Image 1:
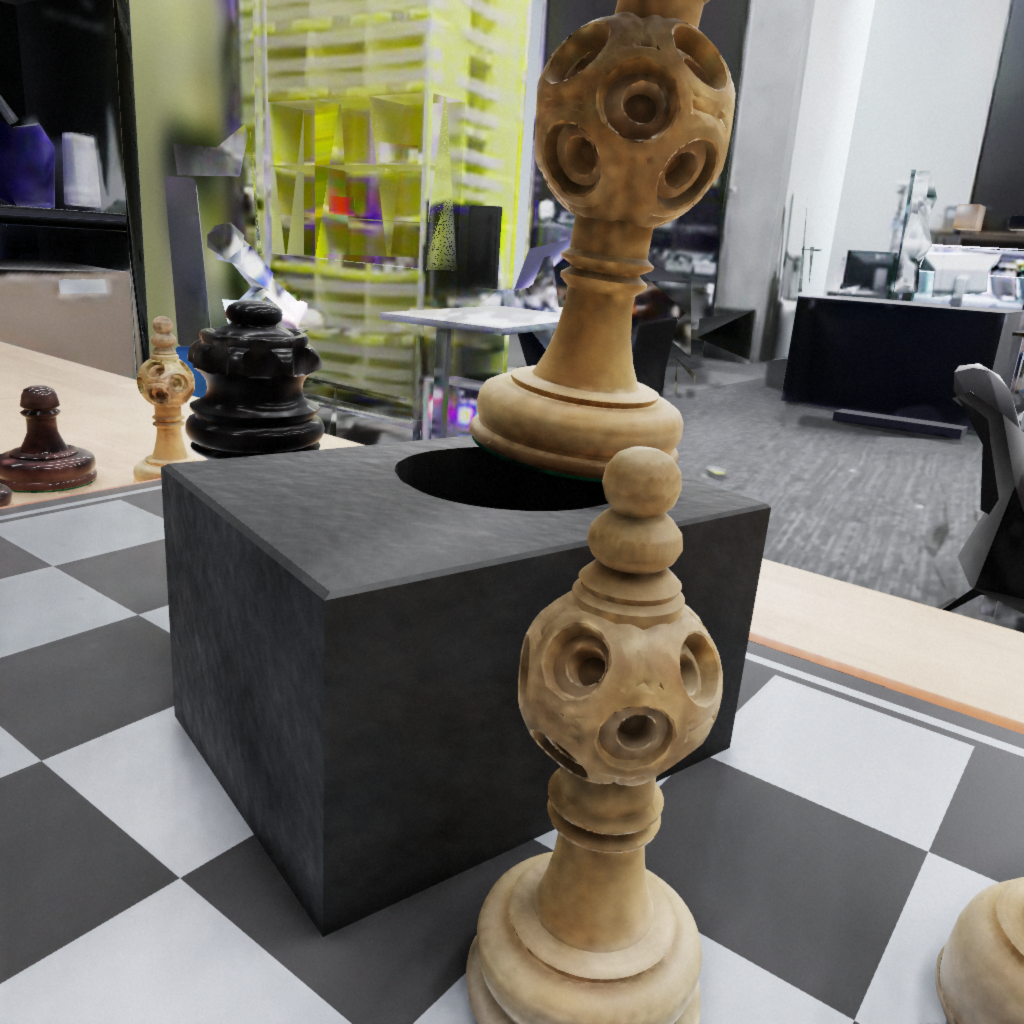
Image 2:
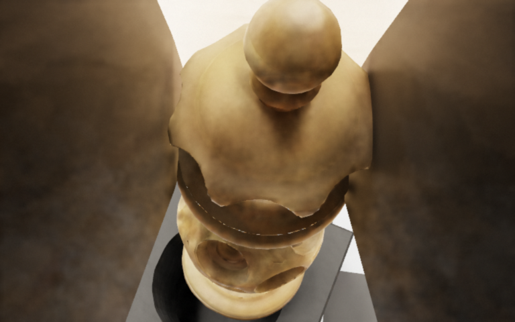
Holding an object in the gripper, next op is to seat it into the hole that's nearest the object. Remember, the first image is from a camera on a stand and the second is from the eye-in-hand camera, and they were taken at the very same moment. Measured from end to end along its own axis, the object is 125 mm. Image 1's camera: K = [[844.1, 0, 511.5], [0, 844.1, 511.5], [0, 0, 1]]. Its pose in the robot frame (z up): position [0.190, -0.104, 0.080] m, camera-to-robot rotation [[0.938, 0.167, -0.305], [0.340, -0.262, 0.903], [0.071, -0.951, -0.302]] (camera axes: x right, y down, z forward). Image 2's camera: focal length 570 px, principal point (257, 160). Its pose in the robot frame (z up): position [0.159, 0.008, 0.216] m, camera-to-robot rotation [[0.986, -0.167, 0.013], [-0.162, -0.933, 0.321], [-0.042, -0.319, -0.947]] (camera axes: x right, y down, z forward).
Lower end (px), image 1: (572, 450)
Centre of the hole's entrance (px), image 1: (512, 474)
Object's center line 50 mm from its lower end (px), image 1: (627, 144)
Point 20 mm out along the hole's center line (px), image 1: (521, 359)
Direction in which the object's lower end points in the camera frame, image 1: [-0.15, 0.93, 0.33]
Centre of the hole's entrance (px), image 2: (219, 281)
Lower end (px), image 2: (244, 256)
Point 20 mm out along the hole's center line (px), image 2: (211, 272)
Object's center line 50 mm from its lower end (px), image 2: (248, 216)
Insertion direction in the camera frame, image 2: [0.04, 0.32, 0.95]
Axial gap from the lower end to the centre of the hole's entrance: 4.5 mm
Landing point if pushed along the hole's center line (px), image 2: (245, 258)
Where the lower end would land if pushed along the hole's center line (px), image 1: (569, 475)

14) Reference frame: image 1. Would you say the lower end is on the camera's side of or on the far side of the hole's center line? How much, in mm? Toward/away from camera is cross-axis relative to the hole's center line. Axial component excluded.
Far side, 2.7 mm

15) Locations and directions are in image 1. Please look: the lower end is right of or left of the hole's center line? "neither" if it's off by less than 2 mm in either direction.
Right

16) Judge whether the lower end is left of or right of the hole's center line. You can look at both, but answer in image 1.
Right

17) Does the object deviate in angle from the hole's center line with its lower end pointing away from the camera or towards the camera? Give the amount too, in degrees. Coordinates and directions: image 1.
Away, 2°

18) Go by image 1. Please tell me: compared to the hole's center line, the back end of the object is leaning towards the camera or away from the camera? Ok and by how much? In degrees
Towards, 2°
